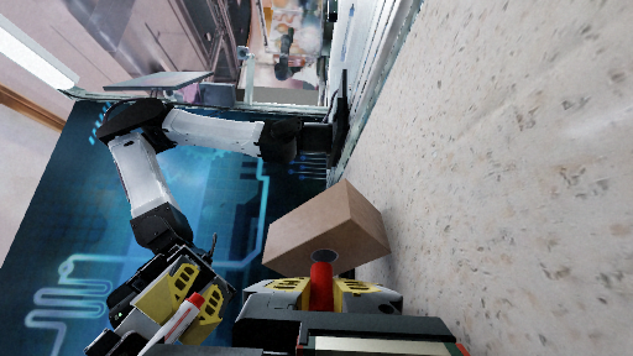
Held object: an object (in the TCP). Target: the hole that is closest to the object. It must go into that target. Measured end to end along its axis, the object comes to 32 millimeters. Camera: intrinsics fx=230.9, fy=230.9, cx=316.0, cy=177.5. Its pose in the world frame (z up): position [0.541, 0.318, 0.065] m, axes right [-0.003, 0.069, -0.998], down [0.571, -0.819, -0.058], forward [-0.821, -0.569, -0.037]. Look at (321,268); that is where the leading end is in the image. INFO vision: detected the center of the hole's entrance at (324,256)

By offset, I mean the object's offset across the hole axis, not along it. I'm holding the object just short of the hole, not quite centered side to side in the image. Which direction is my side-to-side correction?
Rightward.
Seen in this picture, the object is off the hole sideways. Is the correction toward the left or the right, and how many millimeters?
Toward the right, 2 mm
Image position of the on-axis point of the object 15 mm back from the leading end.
(321,288)
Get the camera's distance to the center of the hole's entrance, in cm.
18.2 cm
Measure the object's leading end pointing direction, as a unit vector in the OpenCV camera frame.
[0.04, -0.57, 0.82]
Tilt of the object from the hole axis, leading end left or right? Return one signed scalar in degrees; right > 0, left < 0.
+1
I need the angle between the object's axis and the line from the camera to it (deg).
56
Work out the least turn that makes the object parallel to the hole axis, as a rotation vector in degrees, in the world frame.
[0, 2, -5]
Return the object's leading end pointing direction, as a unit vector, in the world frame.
[-1.00, 0.00, -0.03]
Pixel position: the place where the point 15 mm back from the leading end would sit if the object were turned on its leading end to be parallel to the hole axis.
(322,289)
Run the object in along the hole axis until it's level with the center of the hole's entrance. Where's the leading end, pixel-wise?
(321,255)
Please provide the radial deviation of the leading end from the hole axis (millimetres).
2
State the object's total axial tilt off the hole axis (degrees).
6
